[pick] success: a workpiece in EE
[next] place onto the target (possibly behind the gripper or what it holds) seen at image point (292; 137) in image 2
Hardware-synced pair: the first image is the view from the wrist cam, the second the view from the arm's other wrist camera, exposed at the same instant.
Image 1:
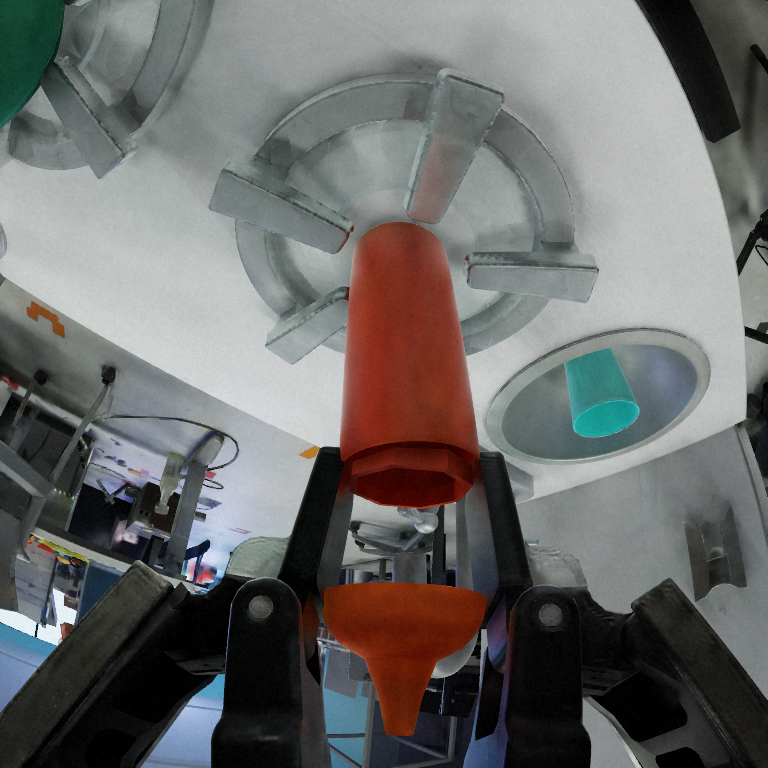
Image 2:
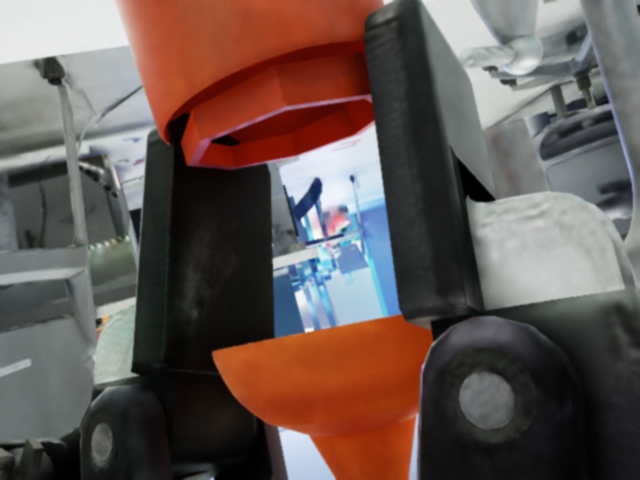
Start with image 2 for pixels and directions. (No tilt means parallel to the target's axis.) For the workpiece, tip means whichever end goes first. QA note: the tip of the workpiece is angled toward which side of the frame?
Right

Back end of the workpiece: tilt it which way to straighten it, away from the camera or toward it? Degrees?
Away from the camera, 7.8°
